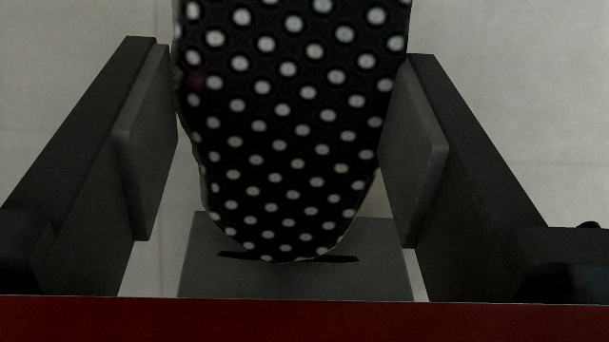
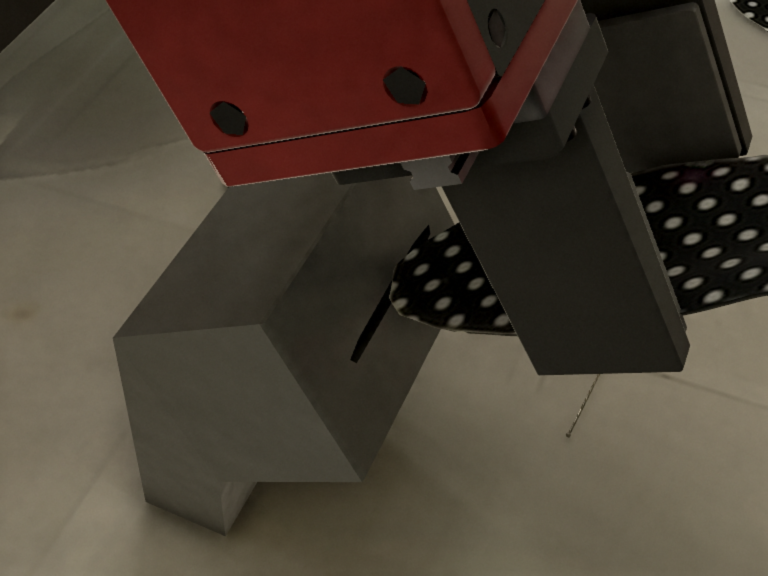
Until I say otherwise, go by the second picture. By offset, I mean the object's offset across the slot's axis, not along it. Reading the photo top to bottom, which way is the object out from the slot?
Toward the top

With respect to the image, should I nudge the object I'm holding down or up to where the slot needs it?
down
